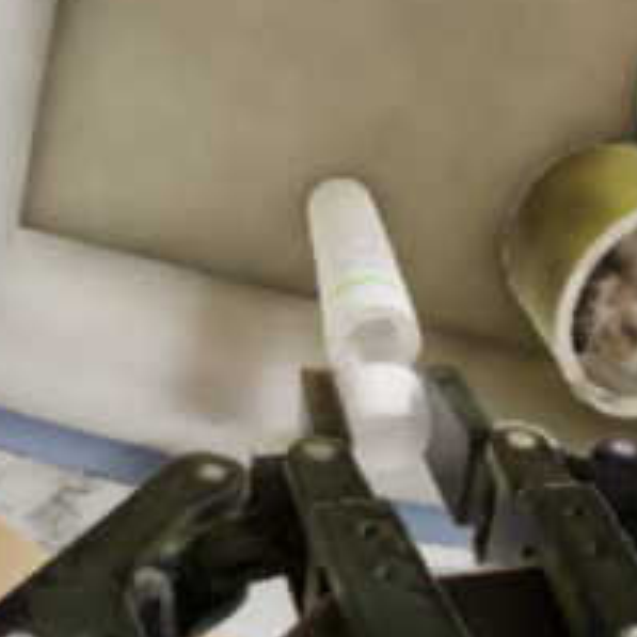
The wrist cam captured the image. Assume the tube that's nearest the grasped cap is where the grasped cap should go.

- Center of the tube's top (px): (374, 345)
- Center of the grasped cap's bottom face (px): (373, 397)
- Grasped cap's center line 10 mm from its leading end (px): (378, 430)
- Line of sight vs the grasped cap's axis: 50°
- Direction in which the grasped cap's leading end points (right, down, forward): [-0.01, -0.65, 0.76]
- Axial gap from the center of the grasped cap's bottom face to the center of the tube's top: 15.0 mm
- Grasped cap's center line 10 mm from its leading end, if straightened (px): (379, 423)
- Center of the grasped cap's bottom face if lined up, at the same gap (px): (383, 379)
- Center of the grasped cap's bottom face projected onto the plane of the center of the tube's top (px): (365, 362)
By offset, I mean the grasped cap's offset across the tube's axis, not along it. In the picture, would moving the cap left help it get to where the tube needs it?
No
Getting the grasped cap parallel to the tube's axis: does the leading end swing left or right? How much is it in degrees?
Left, 3°
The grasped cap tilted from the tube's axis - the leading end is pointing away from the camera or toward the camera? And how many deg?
Toward, 13°
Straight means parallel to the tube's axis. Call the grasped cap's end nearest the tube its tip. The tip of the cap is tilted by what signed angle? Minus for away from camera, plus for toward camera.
+13°
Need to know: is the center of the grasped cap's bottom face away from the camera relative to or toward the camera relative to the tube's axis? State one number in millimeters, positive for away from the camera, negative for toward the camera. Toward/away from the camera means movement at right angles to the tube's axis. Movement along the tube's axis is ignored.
4.5
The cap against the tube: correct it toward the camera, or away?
toward the camera
